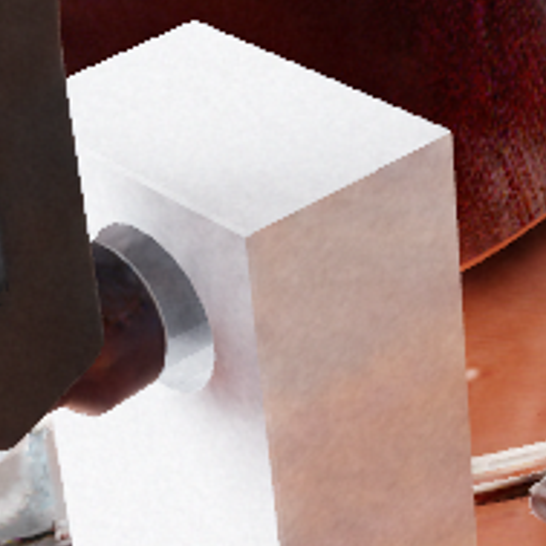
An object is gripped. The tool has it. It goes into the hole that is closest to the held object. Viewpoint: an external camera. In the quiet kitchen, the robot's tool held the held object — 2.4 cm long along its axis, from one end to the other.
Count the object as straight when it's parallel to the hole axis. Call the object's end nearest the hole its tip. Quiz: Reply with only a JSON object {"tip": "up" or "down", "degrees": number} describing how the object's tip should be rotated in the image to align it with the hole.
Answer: {"tip": "down", "degrees": 1.8}
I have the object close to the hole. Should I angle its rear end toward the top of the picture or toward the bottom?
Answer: Top
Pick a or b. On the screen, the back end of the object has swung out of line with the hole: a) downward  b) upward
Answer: a
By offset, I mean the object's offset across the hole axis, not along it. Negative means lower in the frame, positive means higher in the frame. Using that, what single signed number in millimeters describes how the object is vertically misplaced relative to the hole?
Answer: +1 mm
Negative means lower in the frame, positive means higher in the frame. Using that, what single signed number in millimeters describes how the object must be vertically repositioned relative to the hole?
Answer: -1 mm
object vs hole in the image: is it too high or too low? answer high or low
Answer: high
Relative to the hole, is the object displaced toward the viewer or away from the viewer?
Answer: Toward the viewer
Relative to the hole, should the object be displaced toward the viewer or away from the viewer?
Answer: Away from the viewer
